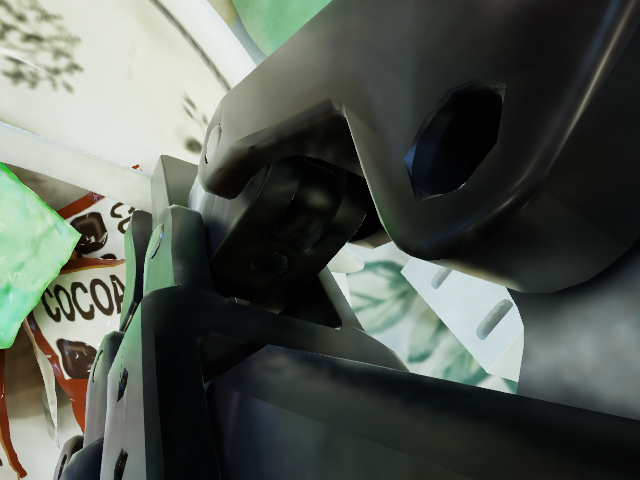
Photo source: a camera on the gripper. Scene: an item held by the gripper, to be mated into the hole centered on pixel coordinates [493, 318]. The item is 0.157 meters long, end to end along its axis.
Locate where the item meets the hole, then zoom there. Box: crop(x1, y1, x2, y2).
crop(310, 190, 560, 440)
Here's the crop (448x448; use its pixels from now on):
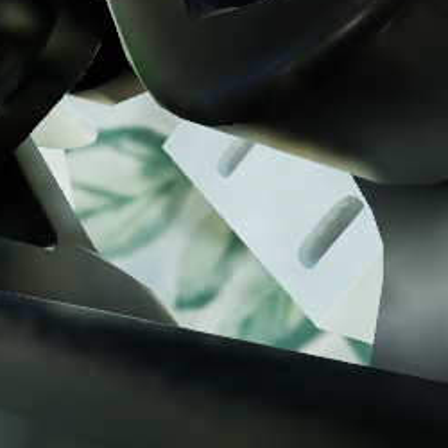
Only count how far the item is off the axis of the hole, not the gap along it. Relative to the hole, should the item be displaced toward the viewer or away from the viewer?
Toward the viewer
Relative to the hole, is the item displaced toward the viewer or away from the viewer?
Away from the viewer
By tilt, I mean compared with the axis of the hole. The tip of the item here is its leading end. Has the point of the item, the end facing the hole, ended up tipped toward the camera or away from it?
Toward the camera
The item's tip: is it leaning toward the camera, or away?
toward
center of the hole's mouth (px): (328, 230)
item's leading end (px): (94, 138)
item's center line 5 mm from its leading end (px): (65, 128)
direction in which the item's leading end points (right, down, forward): [0.88, 0.32, 0.35]
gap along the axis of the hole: 48 mm
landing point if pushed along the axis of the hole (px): (285, 215)
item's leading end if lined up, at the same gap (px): (136, 152)
